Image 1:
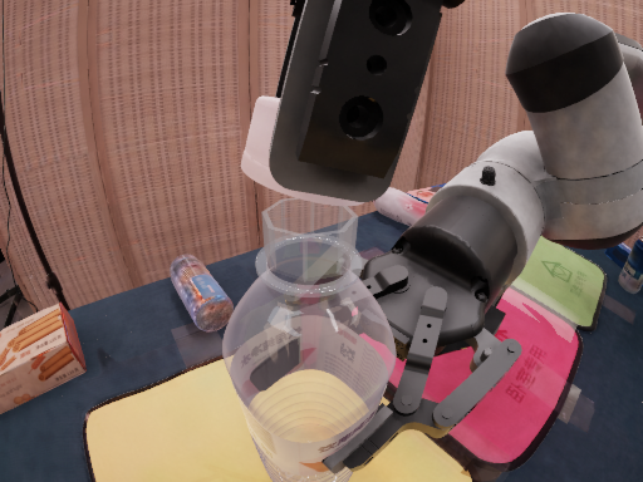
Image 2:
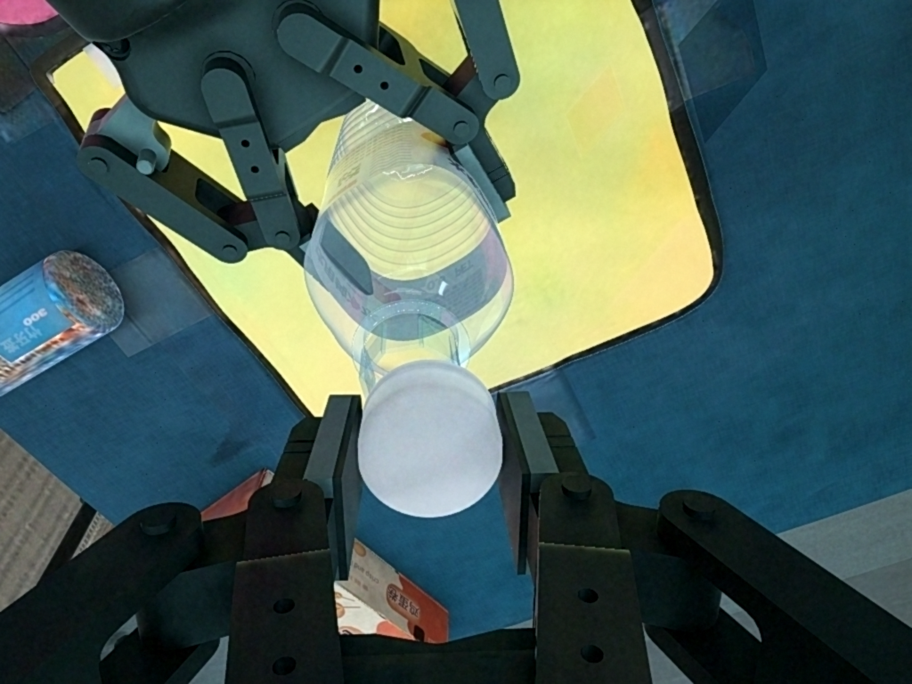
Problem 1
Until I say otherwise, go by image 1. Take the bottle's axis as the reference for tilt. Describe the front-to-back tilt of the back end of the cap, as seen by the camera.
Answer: Leaning away from the camera
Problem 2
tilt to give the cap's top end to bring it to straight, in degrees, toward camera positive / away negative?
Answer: +2°
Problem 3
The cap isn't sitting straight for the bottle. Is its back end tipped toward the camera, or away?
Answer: Away
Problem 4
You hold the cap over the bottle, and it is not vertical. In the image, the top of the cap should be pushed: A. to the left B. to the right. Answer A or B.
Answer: A
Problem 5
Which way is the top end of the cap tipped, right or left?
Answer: It's tipped right.
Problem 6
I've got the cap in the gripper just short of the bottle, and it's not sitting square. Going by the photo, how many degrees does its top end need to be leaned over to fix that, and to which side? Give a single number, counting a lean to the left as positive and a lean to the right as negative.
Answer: 14°
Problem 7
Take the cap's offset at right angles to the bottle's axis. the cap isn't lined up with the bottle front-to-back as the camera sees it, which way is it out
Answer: forward, toward the camera
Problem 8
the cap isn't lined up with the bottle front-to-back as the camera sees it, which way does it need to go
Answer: back, away from the camera
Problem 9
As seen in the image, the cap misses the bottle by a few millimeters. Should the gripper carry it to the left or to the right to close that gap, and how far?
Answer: To the right, 1.3 mm
